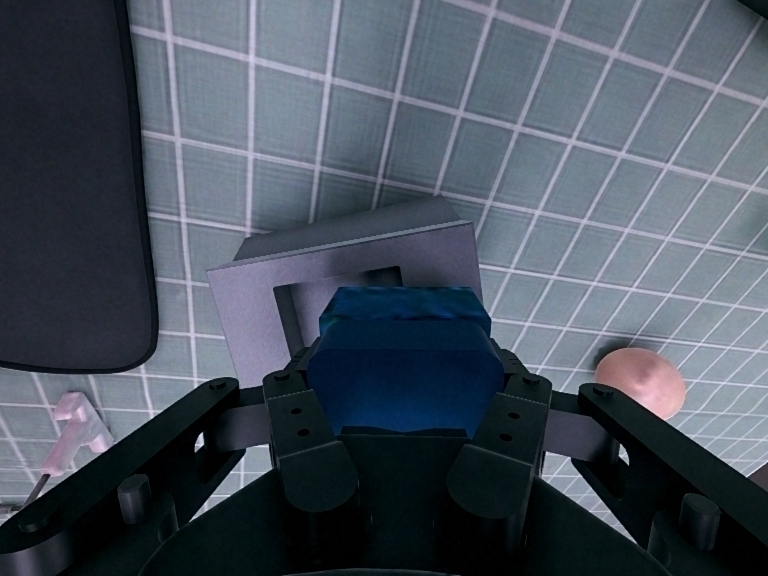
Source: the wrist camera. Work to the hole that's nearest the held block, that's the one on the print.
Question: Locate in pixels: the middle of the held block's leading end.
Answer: (403, 347)
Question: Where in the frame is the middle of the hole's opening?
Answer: (348, 337)
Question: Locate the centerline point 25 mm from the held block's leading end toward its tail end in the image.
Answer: (403, 374)
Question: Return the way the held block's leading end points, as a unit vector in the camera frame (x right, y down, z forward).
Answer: [0.06, -0.29, 0.95]
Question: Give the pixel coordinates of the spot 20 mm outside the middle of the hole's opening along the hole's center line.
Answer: (341, 353)
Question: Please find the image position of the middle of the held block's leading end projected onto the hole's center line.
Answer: (346, 339)
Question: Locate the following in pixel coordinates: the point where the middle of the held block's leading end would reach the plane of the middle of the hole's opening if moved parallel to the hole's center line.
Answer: (403, 344)
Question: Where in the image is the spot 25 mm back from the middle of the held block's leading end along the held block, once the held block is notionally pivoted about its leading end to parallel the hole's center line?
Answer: (404, 370)
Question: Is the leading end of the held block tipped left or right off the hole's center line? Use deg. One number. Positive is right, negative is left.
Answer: 0
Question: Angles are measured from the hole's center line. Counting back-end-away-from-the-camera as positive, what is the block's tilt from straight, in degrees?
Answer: 4 degrees
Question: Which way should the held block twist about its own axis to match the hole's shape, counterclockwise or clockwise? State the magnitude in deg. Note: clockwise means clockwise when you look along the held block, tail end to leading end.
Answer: 9° counterclockwise
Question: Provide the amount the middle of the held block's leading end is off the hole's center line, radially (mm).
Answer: 29
